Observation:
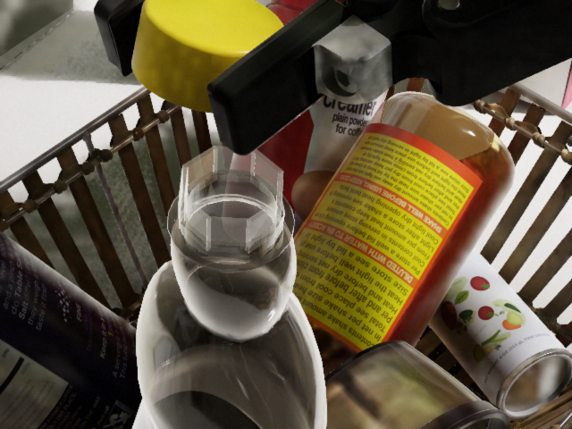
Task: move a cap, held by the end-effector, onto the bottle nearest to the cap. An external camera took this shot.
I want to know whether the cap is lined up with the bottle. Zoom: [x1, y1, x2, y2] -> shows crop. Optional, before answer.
[30, 0, 350, 320]
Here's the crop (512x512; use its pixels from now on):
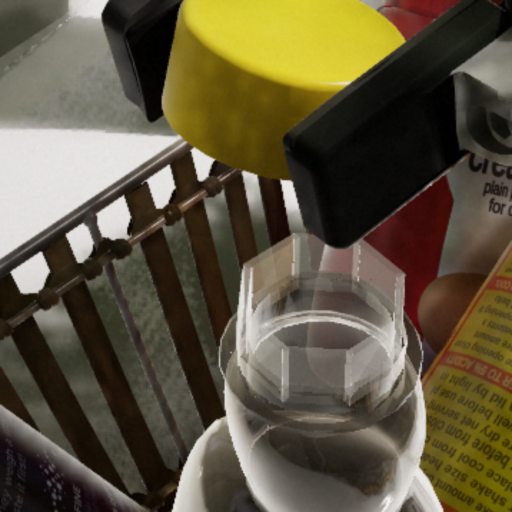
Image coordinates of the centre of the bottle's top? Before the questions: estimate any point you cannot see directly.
[322, 292]
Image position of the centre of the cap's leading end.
[275, 122]
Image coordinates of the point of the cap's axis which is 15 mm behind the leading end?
[295, 32]
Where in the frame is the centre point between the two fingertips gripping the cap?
[207, 139]
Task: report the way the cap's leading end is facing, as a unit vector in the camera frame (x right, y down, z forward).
[-0.23, 0.81, 0.54]
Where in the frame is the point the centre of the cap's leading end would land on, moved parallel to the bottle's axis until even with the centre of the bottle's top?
[277, 311]
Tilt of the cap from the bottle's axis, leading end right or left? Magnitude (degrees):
left, 12 degrees
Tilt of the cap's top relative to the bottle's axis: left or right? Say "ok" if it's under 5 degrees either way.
right
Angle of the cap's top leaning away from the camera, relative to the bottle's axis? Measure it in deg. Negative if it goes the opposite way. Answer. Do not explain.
14
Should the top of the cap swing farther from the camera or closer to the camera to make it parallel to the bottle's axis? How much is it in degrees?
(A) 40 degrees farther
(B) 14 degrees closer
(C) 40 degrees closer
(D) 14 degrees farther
B
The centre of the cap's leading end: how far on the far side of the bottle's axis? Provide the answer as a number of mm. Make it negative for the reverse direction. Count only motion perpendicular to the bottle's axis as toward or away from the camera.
-4.2
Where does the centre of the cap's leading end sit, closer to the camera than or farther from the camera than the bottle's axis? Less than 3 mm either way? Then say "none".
closer
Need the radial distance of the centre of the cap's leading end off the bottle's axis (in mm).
8.4 mm
